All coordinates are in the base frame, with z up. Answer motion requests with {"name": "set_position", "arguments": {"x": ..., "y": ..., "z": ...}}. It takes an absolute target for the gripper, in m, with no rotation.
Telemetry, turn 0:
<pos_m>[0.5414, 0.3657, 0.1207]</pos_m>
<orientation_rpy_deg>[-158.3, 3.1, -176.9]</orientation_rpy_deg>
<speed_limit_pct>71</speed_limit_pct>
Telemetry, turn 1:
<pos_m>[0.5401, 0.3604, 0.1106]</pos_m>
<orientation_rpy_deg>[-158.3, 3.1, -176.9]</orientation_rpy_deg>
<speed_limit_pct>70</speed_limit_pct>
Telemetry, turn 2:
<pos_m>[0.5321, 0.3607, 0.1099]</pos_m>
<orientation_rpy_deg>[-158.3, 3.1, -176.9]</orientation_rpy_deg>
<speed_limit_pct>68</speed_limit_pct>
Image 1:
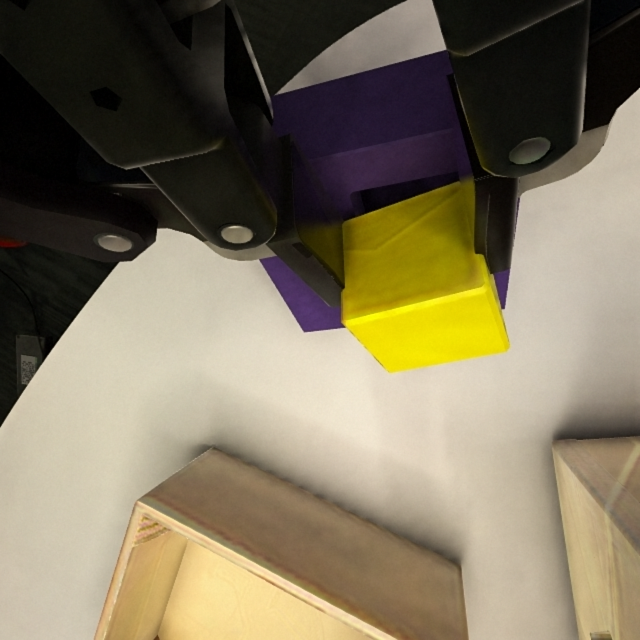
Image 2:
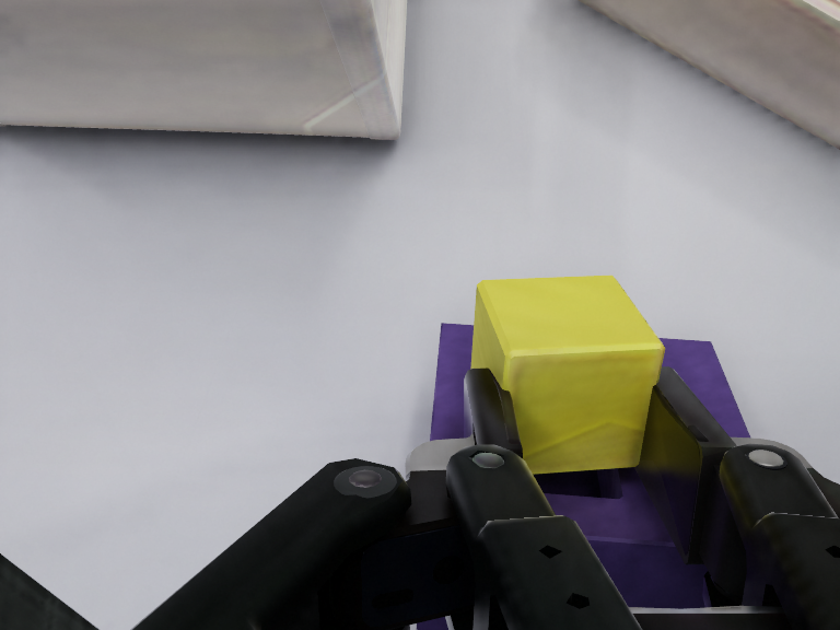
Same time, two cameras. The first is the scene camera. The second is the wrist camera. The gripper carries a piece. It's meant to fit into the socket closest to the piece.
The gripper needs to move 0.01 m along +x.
{"name": "set_position", "arguments": {"x": 0.5421, "y": 0.3607, "z": 0.1099}}
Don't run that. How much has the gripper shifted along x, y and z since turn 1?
[-0.0080, 0.0003, -0.0007]
